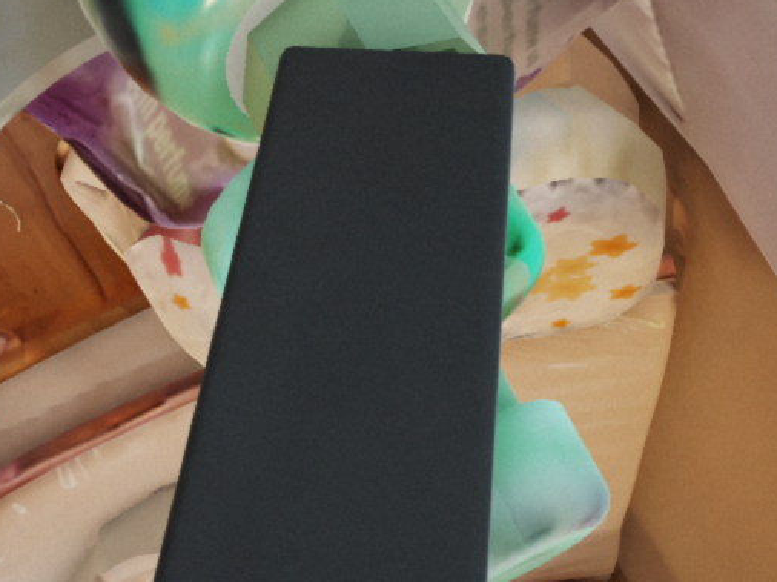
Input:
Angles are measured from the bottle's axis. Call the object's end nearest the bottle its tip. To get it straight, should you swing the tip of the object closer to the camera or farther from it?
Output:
farther

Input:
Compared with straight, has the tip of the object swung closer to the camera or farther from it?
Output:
closer

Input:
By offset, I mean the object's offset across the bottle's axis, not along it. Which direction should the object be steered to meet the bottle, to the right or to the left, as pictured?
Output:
It should be steered to the right.

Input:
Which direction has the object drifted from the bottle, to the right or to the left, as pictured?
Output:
It has drifted to the left.

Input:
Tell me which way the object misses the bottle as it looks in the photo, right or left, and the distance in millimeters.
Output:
Left, 9 millimeters
